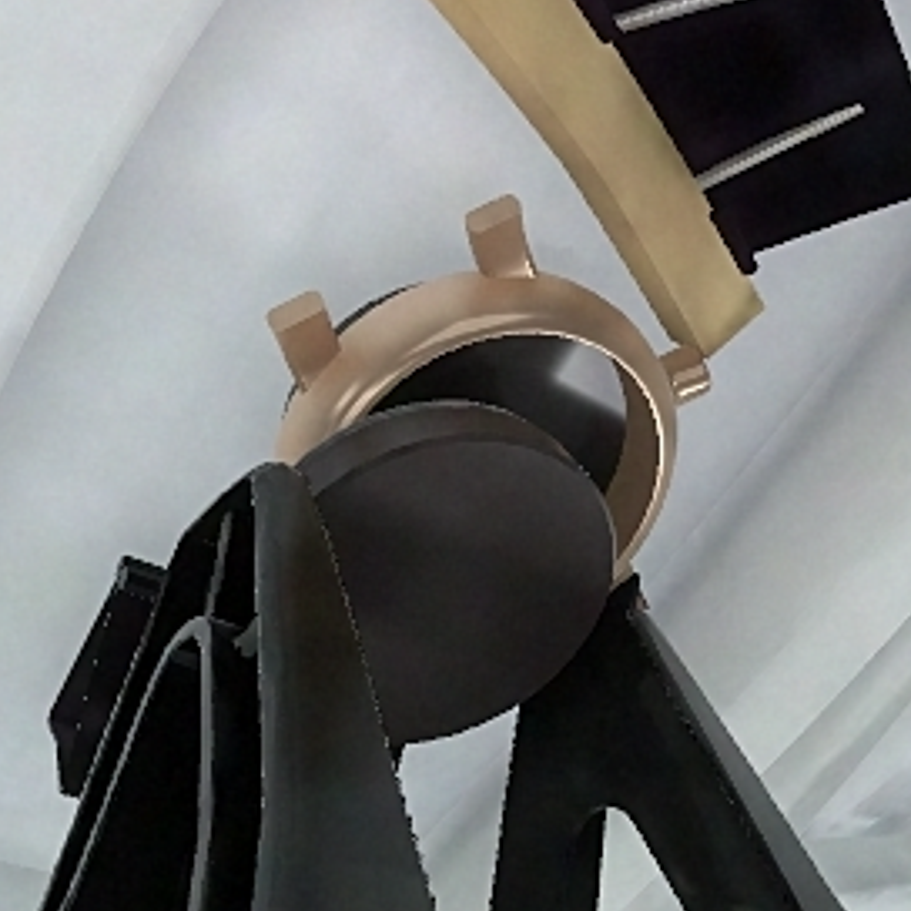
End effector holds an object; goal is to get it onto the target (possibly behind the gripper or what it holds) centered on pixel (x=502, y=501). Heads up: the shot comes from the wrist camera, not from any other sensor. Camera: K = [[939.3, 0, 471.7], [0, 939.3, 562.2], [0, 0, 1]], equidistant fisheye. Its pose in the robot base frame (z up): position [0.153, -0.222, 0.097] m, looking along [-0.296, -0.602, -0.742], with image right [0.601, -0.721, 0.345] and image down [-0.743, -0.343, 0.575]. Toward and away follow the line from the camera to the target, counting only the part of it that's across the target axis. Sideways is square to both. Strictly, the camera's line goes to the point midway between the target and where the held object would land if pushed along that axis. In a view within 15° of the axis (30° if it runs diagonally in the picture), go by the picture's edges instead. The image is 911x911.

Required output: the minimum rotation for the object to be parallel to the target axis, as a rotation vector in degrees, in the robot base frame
[0, 0, 0]
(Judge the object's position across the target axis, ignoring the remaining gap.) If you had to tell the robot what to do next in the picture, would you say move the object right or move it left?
I'd say move it right.
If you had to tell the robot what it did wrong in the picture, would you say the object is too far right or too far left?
I'd say it's too far left.
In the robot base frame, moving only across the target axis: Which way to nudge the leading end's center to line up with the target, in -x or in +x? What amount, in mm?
8.6 mm +x
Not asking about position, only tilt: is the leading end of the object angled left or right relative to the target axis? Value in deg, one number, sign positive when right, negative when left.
0
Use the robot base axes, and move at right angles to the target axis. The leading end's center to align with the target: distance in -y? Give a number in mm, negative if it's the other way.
4.6
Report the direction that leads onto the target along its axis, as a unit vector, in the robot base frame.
[0.00, 0.00, -1.00]
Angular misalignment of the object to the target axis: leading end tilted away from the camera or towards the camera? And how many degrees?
0°
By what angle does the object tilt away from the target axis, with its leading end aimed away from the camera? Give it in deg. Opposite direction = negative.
0
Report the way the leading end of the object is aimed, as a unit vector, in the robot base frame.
[0.00, 0.00, -1.00]
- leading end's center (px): [418, 563]
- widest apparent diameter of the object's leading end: 361 px
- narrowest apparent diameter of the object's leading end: 276 px
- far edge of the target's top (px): [568, 623]
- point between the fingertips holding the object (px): [440, 574]
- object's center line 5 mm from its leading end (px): [435, 596]
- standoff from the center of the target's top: 2.0 mm
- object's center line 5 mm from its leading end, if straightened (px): [435, 596]
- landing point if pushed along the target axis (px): [411, 552]
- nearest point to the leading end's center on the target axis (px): [509, 512]
